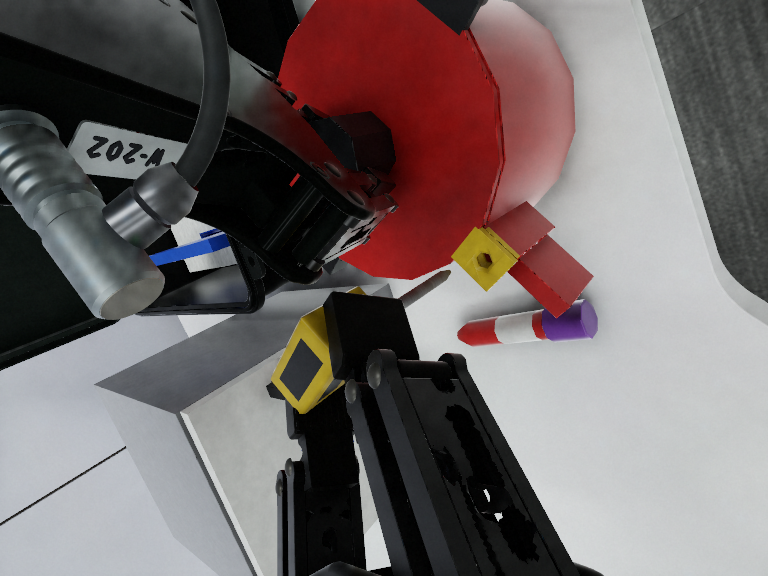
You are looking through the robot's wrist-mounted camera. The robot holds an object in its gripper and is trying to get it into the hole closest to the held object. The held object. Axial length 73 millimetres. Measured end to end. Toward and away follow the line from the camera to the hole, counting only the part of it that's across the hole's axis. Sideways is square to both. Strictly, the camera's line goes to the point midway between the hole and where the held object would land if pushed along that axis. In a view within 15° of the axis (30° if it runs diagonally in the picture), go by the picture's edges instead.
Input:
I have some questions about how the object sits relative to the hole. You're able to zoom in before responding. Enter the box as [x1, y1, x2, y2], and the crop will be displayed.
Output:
[400, 200, 520, 320]
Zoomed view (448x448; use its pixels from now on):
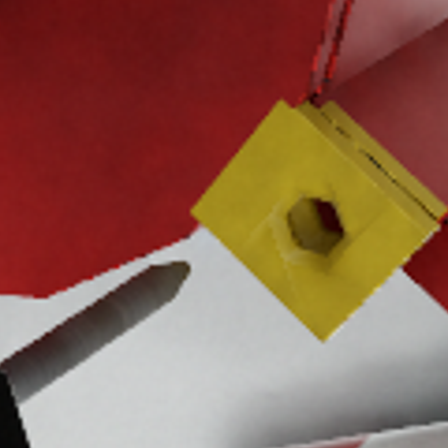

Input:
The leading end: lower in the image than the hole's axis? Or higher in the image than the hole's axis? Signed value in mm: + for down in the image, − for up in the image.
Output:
-4.1

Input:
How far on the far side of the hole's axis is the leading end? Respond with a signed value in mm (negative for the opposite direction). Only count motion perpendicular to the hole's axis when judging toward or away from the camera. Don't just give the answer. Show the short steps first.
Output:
Leading end at (185, 266), hole at (308, 230)
Gap along the axis ≈ 14.3 mm
Pushed straight in, it lands at (255, 218)
Its miss has a component of 35.7 px farther from the camera
Scale that way ≈ 8.25 px/mm
Offset = 35.7 / 8.25 = 4.3 mm
Final answer: +4.3
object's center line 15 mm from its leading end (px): (102, 322)
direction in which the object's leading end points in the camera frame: [0.61, -0.36, 0.71]
